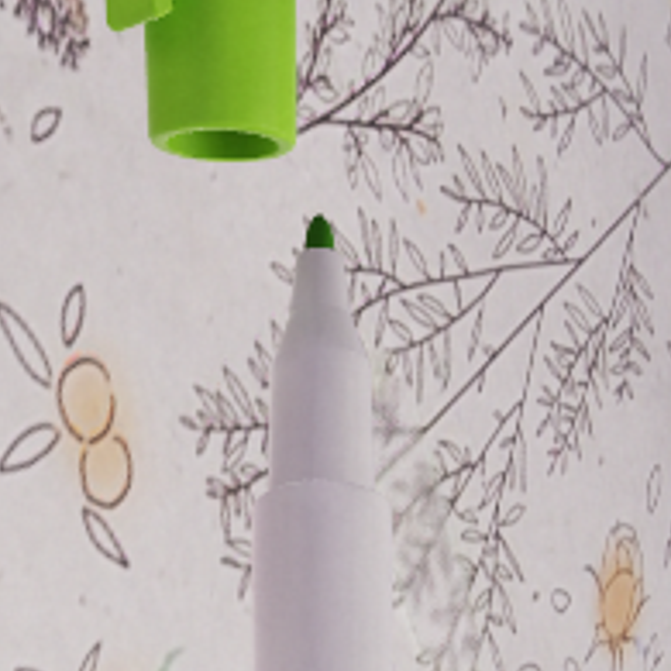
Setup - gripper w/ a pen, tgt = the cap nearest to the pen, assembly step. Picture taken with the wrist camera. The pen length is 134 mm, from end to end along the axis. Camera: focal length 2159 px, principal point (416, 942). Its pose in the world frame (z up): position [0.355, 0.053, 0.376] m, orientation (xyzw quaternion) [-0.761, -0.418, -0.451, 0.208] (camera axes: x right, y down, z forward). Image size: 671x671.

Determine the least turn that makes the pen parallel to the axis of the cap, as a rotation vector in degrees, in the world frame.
[5, 9, 16]
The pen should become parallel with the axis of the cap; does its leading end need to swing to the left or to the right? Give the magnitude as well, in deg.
0°
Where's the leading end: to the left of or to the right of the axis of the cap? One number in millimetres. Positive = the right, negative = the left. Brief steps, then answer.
Leading end at (319, 215), cap at (222, 143)
Gap along the axis ≈ 5.2 mm
Pushed straight in, it lands at (318, 144)
Its miss has a component of 96.5 px to the right
Scale that way ≈ 13.28 px/mm
Offset = 96.5 / 13.28 = 7.3 mm
So: 7.3
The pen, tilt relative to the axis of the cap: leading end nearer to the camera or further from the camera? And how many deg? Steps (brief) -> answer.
If it were straight, the pen would be seen about 79° from end-on
It's seen about 60° from end-on
Its tail end leans 79 - 60 = 19° nearer to the camera, so its leading end points further from the camera
So: 19° further
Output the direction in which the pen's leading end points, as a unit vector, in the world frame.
[-0.71, 0.68, -0.17]
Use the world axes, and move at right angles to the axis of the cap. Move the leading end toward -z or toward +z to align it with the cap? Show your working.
Move to the right ≈ -7.3 mm, along [0.27, 0.50, 0.83]
Move further from the camera ≈ 0.3 mm, along [0.39, 0.73, -0.56]
z: -7.3 × 0.83 + 0.3 × -0.56 = -6.2 mm
So: -z
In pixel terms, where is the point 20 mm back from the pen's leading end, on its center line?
(321, 462)
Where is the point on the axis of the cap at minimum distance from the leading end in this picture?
(223, 214)
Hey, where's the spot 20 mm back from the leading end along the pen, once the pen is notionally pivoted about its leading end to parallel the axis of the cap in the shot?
(321, 484)
